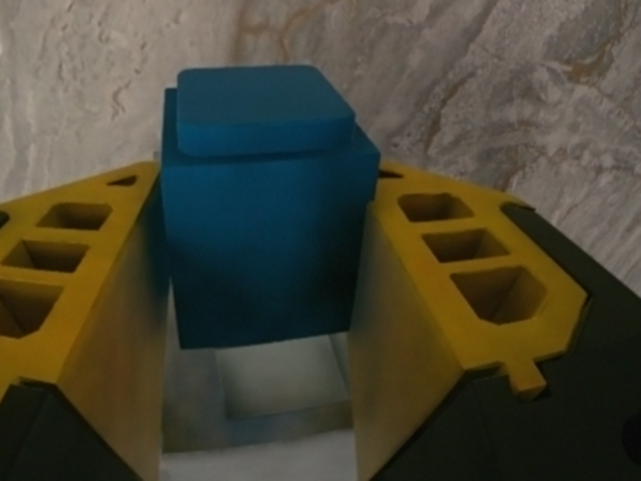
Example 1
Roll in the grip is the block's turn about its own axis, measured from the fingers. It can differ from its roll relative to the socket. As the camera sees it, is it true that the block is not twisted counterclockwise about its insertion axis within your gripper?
No
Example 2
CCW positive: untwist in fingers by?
-7.9°
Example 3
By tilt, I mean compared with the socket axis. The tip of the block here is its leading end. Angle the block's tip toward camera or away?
away
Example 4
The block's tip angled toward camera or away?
toward
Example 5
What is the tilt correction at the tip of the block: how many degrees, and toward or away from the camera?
8.3° away from the camera
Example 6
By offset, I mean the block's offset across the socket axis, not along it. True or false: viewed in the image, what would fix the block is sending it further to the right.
True
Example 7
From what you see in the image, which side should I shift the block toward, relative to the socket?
The right
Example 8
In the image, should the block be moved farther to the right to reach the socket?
Yes
